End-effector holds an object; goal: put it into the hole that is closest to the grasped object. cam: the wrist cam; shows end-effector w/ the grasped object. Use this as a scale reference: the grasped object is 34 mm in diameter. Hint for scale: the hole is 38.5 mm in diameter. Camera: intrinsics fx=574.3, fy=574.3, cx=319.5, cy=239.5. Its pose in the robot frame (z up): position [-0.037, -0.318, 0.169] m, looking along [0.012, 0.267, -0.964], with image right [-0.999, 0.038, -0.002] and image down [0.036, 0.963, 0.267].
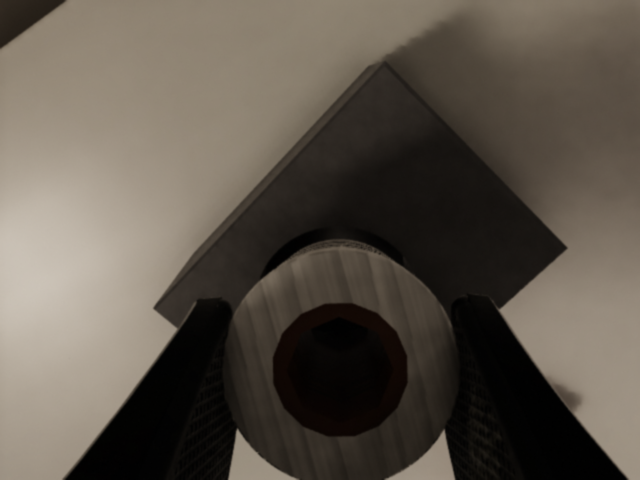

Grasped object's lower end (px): (339, 315)
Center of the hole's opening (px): (337, 306)
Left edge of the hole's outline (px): (255, 312)
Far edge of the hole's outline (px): (343, 380)
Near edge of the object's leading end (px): (333, 239)
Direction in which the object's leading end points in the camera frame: [0.03, -0.03, 1.00]
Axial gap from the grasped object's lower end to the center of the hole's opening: 6.7 mm
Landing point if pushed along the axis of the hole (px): (338, 304)

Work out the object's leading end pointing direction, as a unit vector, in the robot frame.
[-0.02, 0.23, -0.97]

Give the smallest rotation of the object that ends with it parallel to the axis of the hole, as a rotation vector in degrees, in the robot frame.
[-14, -1, 0]

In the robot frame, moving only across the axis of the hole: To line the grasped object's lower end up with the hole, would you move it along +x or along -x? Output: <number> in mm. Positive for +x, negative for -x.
+0.2

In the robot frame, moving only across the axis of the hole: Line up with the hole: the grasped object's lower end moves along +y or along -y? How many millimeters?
+y, 0.5 mm

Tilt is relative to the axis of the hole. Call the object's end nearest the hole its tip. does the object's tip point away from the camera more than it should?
yes

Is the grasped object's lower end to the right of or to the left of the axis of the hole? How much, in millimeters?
Right, 0.3 mm
